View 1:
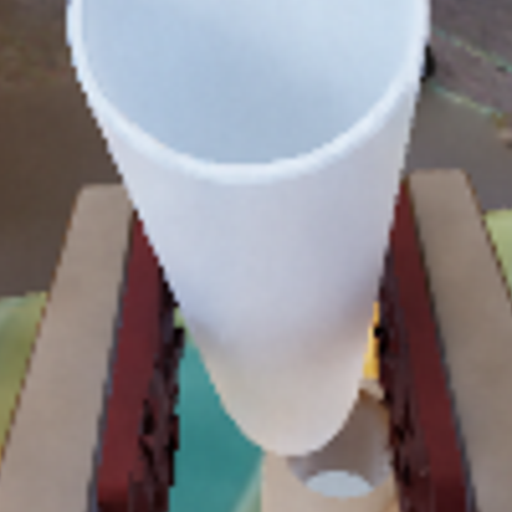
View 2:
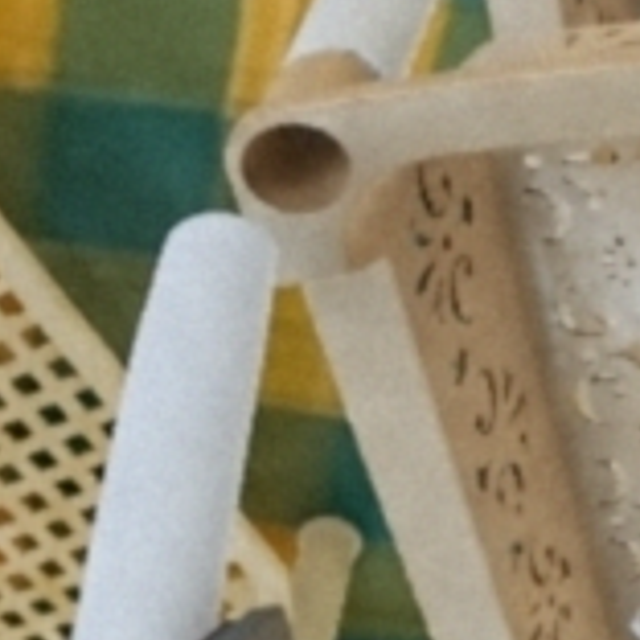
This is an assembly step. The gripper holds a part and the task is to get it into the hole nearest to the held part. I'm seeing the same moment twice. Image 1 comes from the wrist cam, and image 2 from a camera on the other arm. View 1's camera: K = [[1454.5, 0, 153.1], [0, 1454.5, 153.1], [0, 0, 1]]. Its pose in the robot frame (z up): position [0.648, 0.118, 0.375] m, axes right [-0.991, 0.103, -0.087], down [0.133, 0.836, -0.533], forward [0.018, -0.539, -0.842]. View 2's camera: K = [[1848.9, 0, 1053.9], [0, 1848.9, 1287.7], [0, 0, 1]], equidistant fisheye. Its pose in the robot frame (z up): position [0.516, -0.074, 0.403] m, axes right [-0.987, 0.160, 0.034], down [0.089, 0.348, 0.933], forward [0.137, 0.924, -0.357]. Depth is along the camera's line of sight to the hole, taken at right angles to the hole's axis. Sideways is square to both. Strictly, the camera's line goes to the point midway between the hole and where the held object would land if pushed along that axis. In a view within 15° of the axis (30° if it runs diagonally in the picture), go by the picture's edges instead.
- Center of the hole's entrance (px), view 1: (340, 439)
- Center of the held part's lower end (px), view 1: (290, 395)
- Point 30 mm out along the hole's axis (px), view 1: (345, 347)
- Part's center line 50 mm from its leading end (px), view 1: (280, 311)
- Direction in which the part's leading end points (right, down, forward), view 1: [0.11, 0.32, 0.94]
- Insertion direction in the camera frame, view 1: [0.09, 0.53, 0.84]
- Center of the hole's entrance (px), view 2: (295, 168)
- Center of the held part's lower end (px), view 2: (222, 247)
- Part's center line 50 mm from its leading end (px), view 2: (157, 565)
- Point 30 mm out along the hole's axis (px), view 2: (242, 300)
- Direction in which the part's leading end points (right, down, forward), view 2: [-0.02, -0.99, 0.13]
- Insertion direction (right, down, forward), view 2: [-0.03, -0.93, 0.36]
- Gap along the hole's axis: 16.2 mm
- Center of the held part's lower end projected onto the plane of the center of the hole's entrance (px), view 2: (252, 179)
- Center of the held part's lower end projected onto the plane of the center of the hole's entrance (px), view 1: (291, 441)
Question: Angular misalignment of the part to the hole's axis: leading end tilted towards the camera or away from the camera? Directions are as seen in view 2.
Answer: Towards
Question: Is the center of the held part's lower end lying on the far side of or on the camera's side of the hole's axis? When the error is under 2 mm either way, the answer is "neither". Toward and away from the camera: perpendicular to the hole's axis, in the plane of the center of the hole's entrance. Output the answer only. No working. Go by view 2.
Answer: Far side
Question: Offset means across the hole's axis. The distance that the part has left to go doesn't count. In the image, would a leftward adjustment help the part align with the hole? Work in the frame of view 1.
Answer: No
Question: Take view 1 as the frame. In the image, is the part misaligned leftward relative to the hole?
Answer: Yes
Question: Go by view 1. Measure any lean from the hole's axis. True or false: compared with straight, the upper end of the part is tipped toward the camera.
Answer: True
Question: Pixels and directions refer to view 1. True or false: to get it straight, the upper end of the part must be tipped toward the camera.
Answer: False
